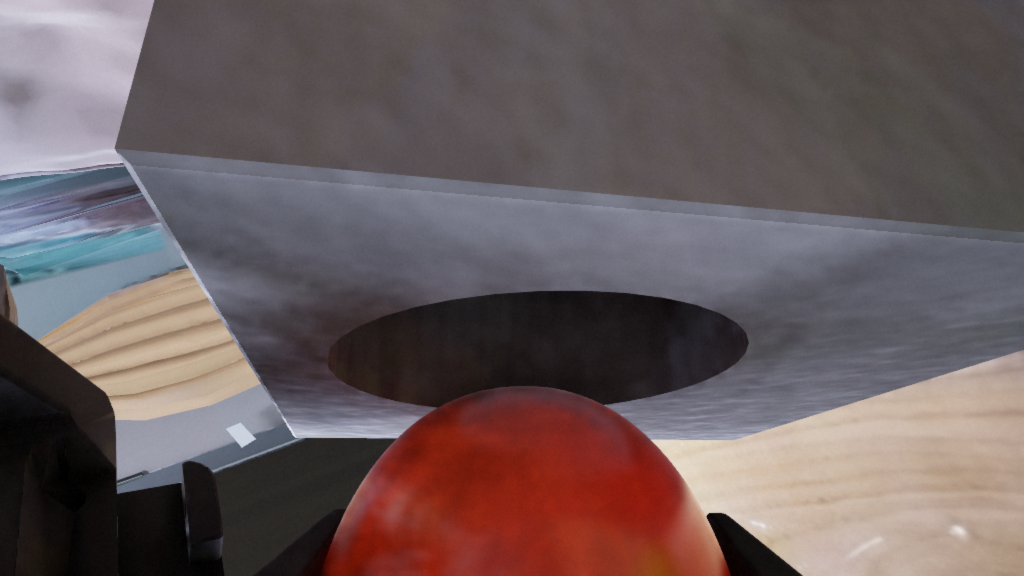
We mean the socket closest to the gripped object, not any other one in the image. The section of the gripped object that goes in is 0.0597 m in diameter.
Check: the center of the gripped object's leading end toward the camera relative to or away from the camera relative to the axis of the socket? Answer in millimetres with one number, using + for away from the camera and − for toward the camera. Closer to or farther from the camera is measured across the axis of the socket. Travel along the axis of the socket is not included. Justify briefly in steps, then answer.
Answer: Leading end at (517, 388), socket at (535, 369)
Gap along the axis ≈ 2.4 mm
Pushed straight in, it lands at (516, 373)
Its miss has a component of 4.2 px away from the camera
Scale that way ≈ 1.67 px/mm
Offset = 4.2 / 1.67 = 2.5 mm
So: 2.5
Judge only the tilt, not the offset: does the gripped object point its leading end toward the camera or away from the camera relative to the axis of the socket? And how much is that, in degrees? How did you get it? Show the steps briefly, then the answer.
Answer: If it were straight, the gripped object would be seen about 76° from end-on
It's seen about 82° from end-on
Its back end leans 82 - 76 = 6° away from the camera, so its leading end points toward the camera
So: Toward, 6°
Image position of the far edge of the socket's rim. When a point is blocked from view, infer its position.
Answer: (535, 410)
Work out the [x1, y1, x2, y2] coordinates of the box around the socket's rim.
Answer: [326, 290, 746, 411]
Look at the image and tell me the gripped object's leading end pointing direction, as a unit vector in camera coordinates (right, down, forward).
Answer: [-0.03, -0.95, 0.30]
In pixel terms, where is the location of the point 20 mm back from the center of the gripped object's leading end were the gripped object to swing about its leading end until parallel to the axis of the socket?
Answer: (521, 521)
